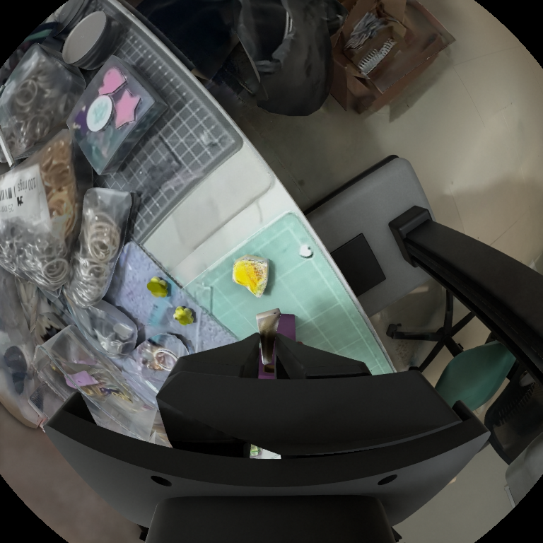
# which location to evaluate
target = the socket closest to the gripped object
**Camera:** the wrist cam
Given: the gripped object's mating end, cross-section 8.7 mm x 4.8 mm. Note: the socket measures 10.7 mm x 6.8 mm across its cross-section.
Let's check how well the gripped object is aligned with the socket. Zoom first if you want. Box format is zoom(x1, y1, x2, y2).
zoom(210, 310, 310, 410)
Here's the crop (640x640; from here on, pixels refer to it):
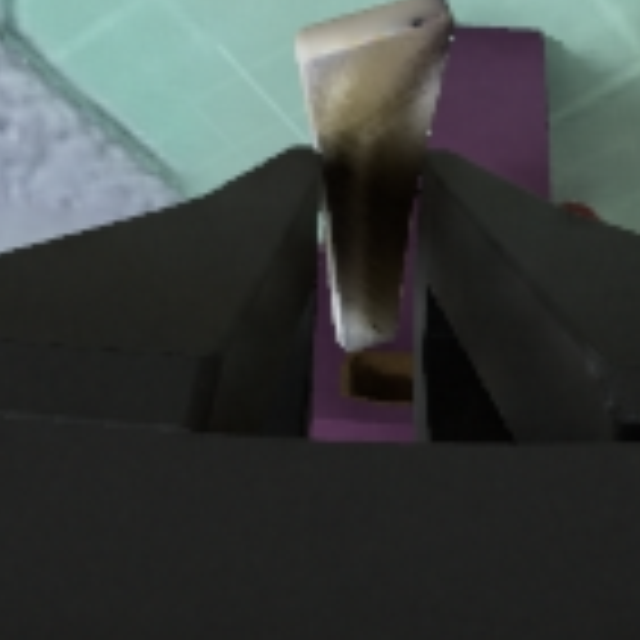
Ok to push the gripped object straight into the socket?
No. Swing the gripped object's rear end 7° further from the camera, pivoting on its leading end. Turn it 18° clockwise, as seen from its rear end. Shift the gripped object 3.8 mm to the right and 1.7 mm nearer to the camera. Then guide it straight in.
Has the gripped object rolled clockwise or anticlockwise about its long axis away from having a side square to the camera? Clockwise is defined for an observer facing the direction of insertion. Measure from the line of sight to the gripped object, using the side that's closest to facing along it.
anticlockwise
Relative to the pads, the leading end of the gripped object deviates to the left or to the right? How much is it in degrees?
right, 1°
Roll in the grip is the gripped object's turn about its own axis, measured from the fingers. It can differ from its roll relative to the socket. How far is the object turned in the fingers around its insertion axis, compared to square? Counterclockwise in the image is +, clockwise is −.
14°
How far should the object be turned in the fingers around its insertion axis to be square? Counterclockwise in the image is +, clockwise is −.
-14°
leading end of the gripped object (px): (364, 332)
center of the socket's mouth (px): (400, 378)
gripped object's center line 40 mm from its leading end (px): (376, 39)
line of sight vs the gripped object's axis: 38°
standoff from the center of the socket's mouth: 4.7 mm
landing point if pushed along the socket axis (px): (363, 364)
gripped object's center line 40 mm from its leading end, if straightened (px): (380, 4)
